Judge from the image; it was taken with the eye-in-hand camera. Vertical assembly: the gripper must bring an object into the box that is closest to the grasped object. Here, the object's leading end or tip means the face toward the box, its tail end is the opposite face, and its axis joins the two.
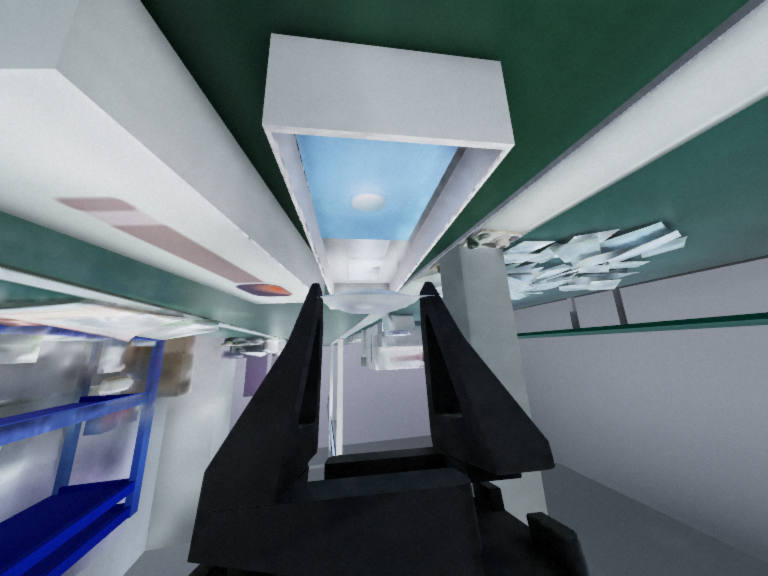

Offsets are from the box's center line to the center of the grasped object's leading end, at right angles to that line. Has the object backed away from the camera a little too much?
No
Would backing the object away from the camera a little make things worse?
No
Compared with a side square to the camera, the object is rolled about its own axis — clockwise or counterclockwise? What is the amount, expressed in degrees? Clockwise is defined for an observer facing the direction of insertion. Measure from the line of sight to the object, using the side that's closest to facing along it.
Clockwise, 2 deg
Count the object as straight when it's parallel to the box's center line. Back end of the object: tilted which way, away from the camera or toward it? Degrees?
Away from the camera, 4°
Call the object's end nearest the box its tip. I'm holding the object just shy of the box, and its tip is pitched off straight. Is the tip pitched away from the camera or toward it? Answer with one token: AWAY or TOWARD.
TOWARD
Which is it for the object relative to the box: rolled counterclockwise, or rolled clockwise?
Counterclockwise
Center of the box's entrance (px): [368, 268]
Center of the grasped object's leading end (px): [369, 294]
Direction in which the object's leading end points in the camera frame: [-0.01, -0.99, 0.16]
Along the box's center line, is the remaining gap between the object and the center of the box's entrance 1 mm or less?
No
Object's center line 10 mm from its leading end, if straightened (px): [369, 310]
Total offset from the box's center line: 21.1 mm
